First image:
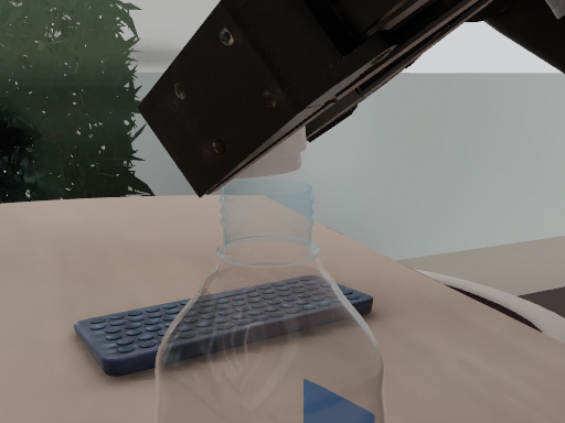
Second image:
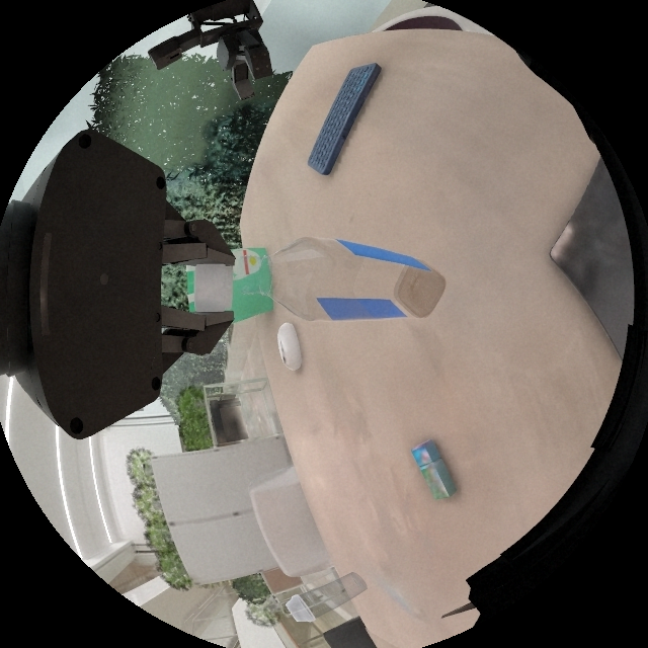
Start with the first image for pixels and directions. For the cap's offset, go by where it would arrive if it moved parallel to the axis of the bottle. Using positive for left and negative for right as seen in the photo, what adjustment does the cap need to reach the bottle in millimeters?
-5.6 mm
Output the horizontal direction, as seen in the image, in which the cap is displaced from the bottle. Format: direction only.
left
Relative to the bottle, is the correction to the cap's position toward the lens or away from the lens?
Away from the lens
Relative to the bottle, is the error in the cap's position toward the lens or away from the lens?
Toward the lens
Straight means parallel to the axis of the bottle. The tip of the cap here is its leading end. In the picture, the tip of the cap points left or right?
right
